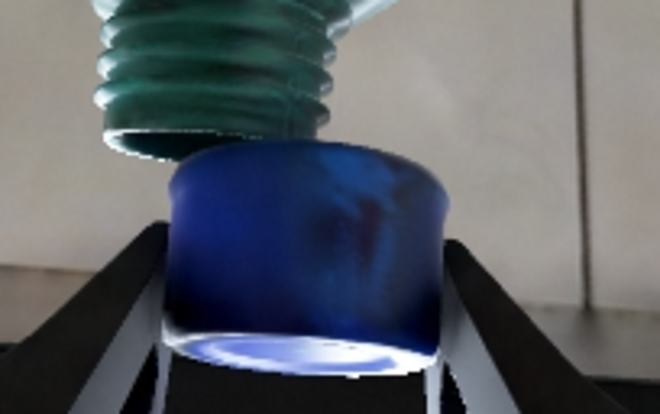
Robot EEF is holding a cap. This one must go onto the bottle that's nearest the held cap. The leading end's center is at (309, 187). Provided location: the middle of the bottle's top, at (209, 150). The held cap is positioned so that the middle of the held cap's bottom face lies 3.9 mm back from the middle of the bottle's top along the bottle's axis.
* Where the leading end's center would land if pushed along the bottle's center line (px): (311, 156)
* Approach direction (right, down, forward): [0.07, -0.95, 0.30]
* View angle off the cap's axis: 72°
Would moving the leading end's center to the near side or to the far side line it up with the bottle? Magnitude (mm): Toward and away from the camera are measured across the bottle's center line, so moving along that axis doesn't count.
Can't tell exactly from this view: somewhere between 5.0 mm to the near side and 5.0 mm to the far side. A closer look or another angle would help.
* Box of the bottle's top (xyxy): [100, 128, 314, 168]
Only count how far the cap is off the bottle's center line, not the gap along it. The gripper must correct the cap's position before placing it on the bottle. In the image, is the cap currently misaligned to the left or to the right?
To the right
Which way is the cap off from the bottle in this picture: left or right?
right
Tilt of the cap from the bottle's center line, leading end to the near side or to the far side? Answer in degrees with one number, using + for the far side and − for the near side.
10
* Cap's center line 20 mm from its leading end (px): (299, 355)
